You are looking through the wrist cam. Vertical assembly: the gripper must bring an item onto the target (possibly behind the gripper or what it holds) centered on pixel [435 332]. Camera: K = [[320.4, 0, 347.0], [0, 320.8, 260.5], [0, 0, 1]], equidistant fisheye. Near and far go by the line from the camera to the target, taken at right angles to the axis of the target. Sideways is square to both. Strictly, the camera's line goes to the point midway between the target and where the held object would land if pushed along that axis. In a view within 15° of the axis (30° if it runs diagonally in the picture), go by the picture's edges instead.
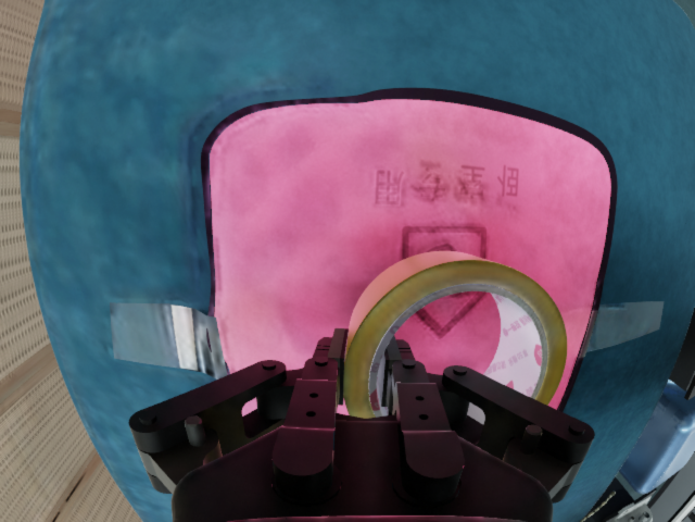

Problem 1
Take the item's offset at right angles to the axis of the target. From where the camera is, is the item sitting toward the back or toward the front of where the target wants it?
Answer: front

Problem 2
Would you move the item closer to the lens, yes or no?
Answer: No

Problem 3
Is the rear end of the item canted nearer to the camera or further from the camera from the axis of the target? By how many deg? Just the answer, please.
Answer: nearer, 9°

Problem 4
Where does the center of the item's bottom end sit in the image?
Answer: (440, 338)

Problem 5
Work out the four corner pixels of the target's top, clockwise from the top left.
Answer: (207, 97), (613, 140), (541, 447), (246, 472)

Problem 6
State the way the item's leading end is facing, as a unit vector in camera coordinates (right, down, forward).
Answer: [0.04, -0.11, 0.99]

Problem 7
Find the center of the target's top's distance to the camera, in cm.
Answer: 21.4 cm

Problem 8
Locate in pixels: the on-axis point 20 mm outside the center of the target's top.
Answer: (444, 347)

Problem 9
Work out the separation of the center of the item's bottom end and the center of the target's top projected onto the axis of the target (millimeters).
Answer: 29.5 mm

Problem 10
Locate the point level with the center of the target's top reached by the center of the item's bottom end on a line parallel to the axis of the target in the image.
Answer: (426, 316)

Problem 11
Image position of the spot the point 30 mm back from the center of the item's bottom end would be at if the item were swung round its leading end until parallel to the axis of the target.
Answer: (459, 366)
